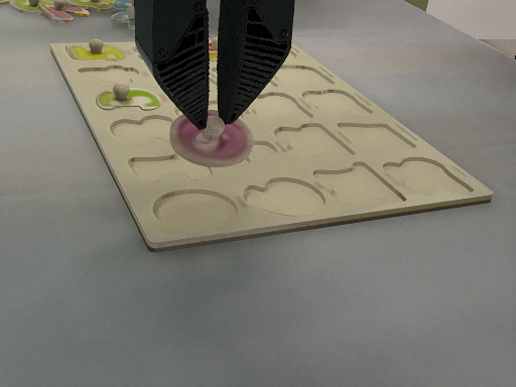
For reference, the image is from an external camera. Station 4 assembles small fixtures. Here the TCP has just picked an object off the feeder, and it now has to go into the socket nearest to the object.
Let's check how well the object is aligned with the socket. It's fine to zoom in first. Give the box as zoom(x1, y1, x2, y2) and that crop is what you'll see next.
zoom(100, 50, 310, 260)
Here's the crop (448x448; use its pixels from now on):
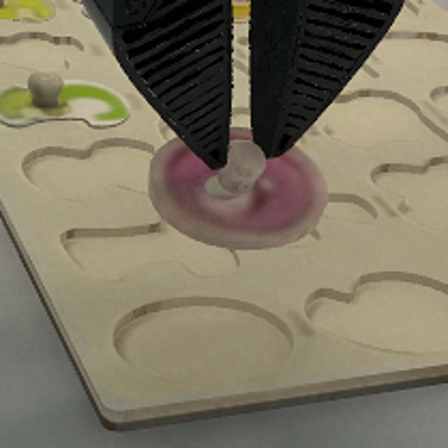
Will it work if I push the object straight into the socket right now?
Not yet. Tilt the object's top 8 degrees left and 17 degrees farther from the camera, pivoting on its lower end. Move the object 5.2 mm left and 10.5 mm closer to the camera. Then guide it straight in.
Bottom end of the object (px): [238, 192]
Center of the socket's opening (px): [203, 337]
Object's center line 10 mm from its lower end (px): [247, 162]
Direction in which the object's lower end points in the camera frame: [-0.26, 0.65, 0.71]
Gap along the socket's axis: 35.6 mm
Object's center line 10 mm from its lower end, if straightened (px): [242, 155]
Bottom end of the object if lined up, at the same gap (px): [215, 209]
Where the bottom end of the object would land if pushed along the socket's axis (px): [226, 317]
